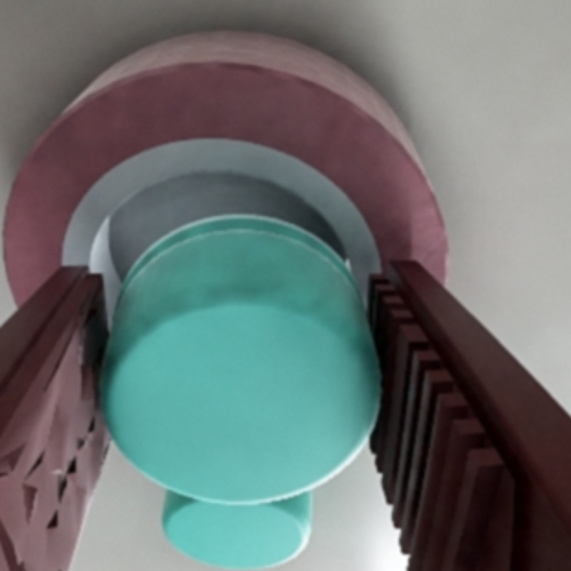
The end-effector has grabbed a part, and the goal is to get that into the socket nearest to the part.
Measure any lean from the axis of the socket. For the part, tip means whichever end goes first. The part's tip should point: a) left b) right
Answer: b
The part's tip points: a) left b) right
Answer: a
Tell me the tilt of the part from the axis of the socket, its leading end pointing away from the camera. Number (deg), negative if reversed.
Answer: +7
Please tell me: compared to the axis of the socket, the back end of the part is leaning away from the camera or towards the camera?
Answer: Towards
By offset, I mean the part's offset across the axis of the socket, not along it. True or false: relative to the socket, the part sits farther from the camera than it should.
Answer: True
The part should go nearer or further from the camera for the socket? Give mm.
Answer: Nearer, 3 mm.
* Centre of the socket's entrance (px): (218, 291)
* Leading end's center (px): (239, 330)
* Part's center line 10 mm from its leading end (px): (240, 376)
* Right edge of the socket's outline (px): (348, 312)
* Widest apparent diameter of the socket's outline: 264 px
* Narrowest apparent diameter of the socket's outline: 214 px
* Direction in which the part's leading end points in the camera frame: [-0.01, -0.55, 0.84]
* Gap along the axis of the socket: 4 mm
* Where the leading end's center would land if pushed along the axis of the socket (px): (242, 310)
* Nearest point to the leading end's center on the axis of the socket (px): (214, 311)
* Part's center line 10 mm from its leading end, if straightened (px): (233, 382)
